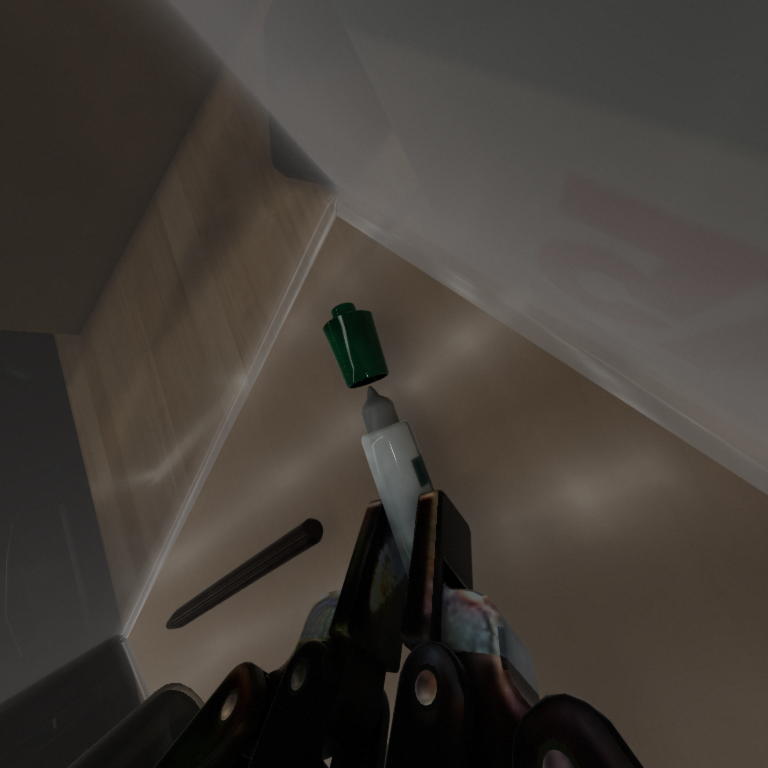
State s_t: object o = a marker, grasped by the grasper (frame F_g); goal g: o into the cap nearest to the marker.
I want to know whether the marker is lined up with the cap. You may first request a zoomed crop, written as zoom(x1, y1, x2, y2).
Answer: zoom(310, 340, 470, 500)
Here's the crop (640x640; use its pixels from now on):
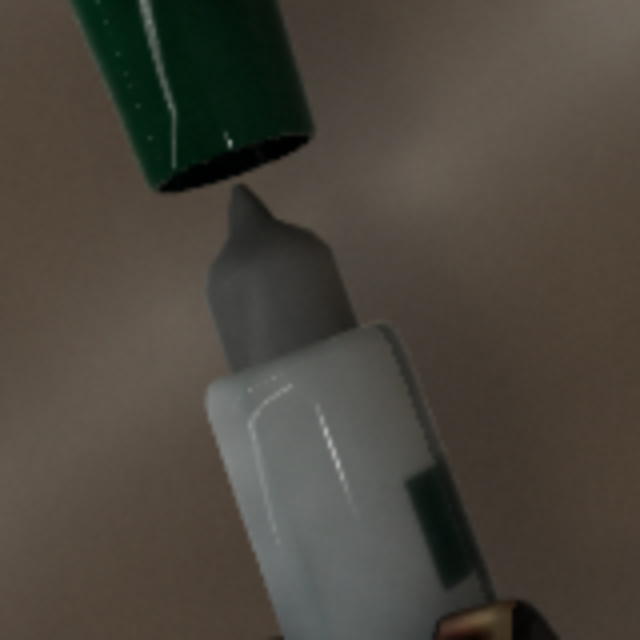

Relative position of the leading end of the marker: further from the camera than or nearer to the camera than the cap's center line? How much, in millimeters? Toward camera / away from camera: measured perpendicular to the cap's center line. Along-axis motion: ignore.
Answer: Unclear from this view: probably between 2.0 mm nearer and 8.0 mm further. A closer look or another angle would help.

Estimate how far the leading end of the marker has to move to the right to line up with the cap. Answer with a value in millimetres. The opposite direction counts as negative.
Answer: 0.4

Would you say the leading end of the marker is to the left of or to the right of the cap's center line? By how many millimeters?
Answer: Left, 0.4 mm
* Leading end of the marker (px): [237, 184]
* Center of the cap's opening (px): [235, 163]
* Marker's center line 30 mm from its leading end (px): [358, 522]
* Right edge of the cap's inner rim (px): [311, 136]
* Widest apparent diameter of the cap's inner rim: 161 px
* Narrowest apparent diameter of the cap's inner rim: 24 px
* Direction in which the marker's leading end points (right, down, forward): [-0.34, -0.93, 0.14]
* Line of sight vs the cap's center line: 81°
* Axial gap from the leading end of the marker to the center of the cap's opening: 1.4 mm
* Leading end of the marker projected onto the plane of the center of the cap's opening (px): [231, 169]
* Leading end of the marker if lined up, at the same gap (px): [240, 179]
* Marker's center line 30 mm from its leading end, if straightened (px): [358, 521]
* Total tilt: 1°
